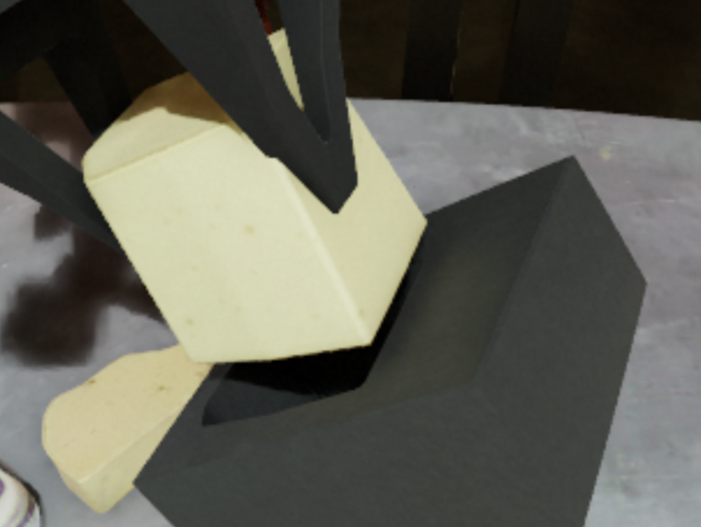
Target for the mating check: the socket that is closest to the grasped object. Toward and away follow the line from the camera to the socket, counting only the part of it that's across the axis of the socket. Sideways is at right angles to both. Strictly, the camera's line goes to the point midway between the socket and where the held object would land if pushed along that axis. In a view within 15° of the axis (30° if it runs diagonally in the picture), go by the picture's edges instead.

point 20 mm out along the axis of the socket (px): [255, 290]
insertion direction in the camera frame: [0.54, 0.71, 0.45]

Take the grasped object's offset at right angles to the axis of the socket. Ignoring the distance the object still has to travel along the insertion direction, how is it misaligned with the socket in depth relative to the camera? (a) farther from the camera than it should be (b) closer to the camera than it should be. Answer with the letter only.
a
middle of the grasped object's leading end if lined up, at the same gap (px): [281, 322]

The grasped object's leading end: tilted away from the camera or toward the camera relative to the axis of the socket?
away

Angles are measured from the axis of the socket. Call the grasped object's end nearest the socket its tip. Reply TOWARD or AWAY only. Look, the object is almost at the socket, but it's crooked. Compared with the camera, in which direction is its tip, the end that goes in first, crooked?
AWAY

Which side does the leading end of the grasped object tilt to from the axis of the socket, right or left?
left

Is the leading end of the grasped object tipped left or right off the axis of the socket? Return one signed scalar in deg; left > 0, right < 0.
6.0

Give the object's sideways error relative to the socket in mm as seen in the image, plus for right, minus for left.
+7.4 mm

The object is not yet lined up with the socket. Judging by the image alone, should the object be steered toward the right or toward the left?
Toward the left
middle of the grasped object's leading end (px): [301, 301]

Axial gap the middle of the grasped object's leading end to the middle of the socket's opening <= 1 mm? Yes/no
no
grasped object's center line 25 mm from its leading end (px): [253, 220]
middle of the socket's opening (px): [303, 350]
